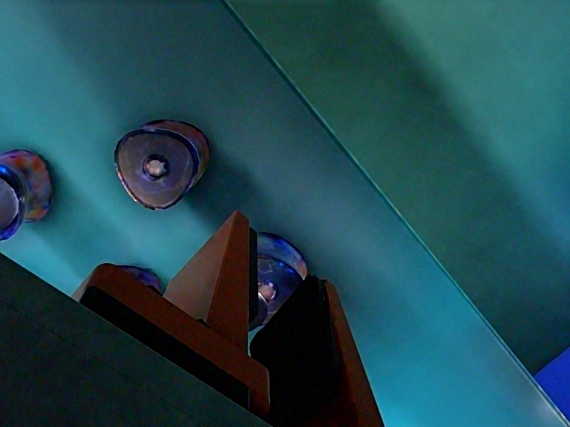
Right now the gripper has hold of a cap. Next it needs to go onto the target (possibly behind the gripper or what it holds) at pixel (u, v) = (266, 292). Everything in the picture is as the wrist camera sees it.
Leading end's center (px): [230, 306]
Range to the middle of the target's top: 16.0 cm
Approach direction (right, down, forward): [0.01, -0.28, 0.96]
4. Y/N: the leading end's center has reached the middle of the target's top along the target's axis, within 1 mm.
No
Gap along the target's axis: 14 mm
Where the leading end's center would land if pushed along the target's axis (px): [235, 285]
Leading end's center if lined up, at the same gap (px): [263, 314]
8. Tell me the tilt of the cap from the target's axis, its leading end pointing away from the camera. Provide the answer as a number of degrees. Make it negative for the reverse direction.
-18.2
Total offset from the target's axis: 9 mm
